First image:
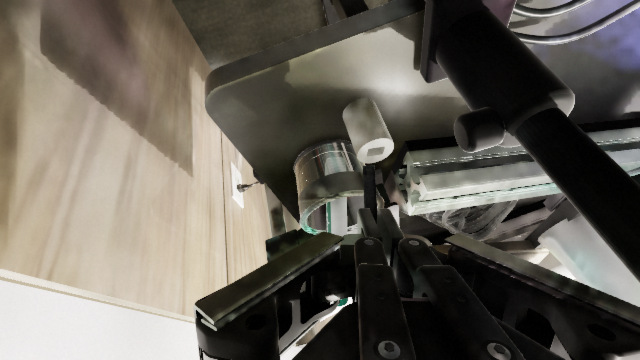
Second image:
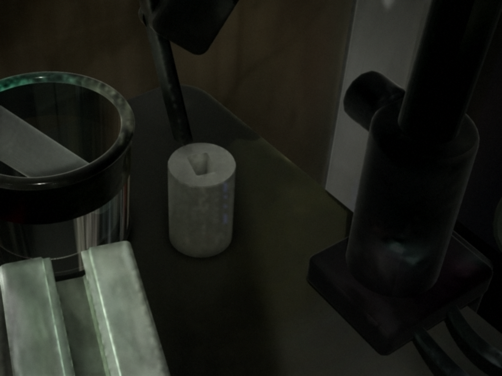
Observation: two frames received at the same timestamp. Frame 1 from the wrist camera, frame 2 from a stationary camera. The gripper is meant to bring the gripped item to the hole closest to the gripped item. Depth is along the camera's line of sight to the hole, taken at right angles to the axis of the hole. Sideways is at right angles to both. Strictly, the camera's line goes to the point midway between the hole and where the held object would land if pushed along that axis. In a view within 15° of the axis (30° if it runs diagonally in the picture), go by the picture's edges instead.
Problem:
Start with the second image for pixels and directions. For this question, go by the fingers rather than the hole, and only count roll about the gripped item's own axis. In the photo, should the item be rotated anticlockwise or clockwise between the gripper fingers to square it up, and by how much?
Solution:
It should be rotated 12° clockwise between the fingers.
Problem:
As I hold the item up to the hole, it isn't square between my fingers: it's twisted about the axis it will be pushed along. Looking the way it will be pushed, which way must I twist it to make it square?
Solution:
Clockwise
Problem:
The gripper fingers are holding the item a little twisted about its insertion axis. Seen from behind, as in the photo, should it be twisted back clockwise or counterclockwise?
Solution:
Clockwise
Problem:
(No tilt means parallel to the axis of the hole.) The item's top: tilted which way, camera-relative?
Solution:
Away from the camera.
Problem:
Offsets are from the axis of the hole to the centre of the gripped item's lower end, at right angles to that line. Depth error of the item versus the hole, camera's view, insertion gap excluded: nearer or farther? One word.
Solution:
farther
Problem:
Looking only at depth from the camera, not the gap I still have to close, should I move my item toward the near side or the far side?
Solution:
Toward the near side.
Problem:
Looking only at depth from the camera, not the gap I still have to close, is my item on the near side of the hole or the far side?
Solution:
It's on the far side.
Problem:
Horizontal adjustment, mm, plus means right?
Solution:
6.6 mm
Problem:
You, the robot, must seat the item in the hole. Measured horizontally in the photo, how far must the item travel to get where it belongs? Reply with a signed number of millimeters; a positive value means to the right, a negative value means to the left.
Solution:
+6.6 mm
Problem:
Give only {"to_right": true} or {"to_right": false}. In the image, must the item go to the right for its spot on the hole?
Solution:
{"to_right": true}
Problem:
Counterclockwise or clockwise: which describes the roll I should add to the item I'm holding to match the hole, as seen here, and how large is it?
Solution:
Clockwise, 14°.
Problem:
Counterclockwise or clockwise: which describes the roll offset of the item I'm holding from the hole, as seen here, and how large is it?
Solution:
Counterclockwise, 14°.
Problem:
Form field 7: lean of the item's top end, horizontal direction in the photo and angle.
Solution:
Left, 12°
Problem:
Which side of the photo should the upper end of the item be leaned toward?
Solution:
The right.
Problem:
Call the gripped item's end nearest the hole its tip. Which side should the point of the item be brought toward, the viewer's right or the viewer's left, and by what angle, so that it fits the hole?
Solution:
The viewer's left, 12°
